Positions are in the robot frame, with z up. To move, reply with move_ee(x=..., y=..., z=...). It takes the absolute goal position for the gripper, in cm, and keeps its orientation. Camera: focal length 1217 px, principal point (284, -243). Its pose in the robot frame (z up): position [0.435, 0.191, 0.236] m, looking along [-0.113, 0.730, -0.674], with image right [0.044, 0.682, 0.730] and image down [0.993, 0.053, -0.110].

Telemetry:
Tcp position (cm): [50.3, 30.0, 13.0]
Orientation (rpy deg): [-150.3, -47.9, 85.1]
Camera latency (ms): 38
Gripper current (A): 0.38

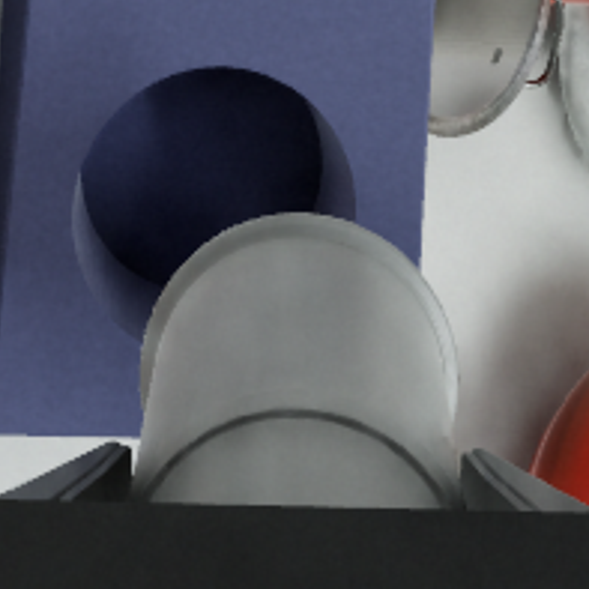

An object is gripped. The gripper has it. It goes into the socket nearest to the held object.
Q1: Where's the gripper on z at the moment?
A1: 13.0

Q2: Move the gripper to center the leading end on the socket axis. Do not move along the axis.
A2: move_ee(x=48.9, y=29.3, z=12.4)
